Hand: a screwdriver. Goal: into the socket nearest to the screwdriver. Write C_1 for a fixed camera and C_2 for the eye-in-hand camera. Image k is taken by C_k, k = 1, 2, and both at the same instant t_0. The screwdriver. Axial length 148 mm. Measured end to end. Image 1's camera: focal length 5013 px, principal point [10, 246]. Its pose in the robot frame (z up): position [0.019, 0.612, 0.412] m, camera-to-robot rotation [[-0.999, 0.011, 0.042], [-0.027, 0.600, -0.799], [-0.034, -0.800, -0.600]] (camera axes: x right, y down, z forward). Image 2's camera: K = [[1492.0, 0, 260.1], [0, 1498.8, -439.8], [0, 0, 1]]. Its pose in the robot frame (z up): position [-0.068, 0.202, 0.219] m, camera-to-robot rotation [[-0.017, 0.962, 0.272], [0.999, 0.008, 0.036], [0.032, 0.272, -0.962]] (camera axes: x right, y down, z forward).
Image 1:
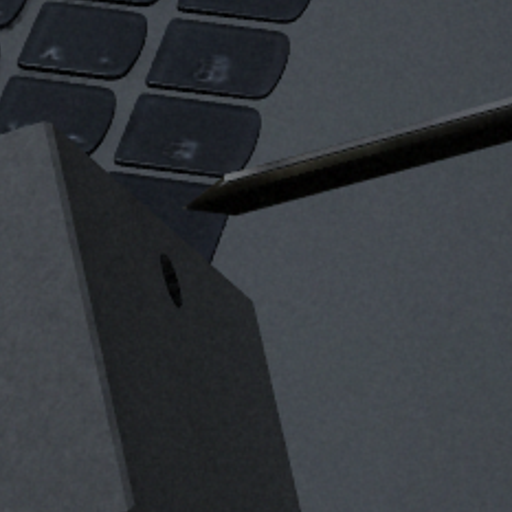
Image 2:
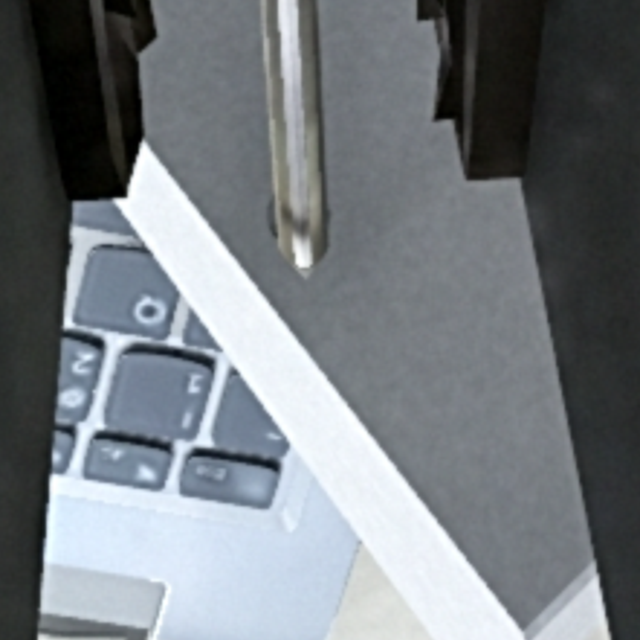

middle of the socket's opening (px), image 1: [170, 278]
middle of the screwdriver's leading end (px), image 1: [181, 209]
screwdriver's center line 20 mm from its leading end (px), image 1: [376, 156]
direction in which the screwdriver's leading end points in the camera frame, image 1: [-0.96, 0.26, 0.13]
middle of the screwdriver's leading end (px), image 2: [306, 279]
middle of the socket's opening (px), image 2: [298, 218]
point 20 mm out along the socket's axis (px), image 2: [309, 80]
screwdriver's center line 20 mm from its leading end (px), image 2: [296, 116]
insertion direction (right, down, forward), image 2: [-0.03, 0.81, 0.58]
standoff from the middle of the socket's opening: 4 mm
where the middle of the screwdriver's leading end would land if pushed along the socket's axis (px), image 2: [304, 305]
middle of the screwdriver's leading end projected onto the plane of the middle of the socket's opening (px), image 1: [142, 220]

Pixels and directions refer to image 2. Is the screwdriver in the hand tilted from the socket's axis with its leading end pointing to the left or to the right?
right

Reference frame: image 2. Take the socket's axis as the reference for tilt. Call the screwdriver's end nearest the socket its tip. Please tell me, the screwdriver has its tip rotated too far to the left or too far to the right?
Too far to the right.

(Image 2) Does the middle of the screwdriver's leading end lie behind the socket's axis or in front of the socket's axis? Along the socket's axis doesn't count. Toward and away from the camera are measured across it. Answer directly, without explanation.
in front

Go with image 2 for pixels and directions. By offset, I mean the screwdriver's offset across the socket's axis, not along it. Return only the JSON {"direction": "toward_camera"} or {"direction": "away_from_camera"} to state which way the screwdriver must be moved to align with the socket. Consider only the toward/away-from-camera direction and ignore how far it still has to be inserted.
{"direction": "away_from_camera"}

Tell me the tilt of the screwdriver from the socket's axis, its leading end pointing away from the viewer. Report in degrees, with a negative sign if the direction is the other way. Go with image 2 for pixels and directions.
-5

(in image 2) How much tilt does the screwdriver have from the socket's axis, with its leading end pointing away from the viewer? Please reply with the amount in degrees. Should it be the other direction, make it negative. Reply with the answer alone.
-5
